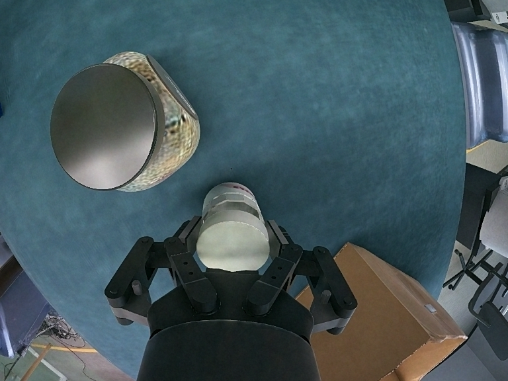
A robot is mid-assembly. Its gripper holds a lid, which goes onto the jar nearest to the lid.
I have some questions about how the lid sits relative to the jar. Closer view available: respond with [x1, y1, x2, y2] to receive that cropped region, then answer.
[180, 180, 300, 300]
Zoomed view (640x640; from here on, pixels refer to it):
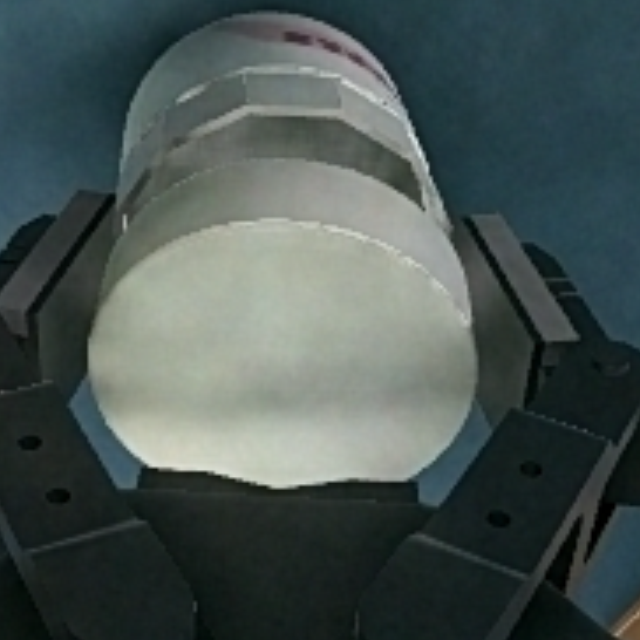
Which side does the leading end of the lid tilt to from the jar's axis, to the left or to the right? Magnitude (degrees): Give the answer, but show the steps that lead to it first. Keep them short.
Leading end at (285, 310)
10 mm back along its center line: (283, 355)
If it were straight, that would be at (290, 347)
The difference has a component of 8.5 px to the left
At about 7.13 px/mm, that's 8.5 / 7.13 = 1.2 mm
Its rear end leans asin(1.2 / 10) = 7° that way, so its leading end points to the right
So: right, 7°
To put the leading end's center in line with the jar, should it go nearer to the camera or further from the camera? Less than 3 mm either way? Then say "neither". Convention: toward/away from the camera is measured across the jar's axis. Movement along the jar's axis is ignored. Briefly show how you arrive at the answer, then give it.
Leading end at (285, 310), jar at (282, 262)
Gap along the axis ≈ 6.8 mm
Pushed straight on, it lands at (282, 287)
Its miss has a component of 24.8 px further from the camera
Scale that way ≈ 5.72 px/mm
Offset = 24.8 / 5.72 = 4.3 mm
So: nearer
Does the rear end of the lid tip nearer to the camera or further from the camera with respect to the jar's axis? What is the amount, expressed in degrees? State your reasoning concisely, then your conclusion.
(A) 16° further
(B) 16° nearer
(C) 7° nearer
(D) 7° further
If it were straight, the lid would be seen about 32° from end-on
It's seen about 39° from end-on
Its rear end leans 39 - 32 = 7° further from the camera, so its leading end points nearer to the camera
So: D
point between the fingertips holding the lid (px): (287, 250)
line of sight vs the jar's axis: 30°
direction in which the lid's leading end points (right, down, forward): [-0.04, -0.46, 0.89]
